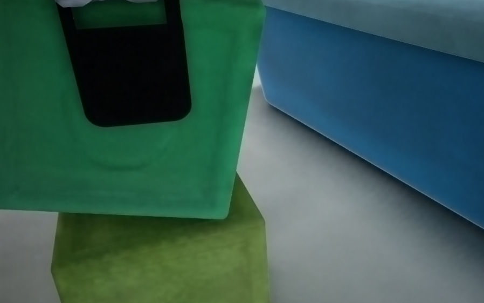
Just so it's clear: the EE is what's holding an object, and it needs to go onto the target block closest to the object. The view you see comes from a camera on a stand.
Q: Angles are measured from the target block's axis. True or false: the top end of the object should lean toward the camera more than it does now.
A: False
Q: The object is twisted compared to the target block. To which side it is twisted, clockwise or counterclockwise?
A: Clockwise
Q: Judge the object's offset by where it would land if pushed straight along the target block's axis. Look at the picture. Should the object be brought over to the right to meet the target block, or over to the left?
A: right
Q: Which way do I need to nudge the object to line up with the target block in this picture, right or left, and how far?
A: Right, 5.1 mm
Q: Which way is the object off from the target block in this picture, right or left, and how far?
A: Left, 5.1 mm
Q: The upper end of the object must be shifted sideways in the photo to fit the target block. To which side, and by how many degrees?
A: Left, 12°
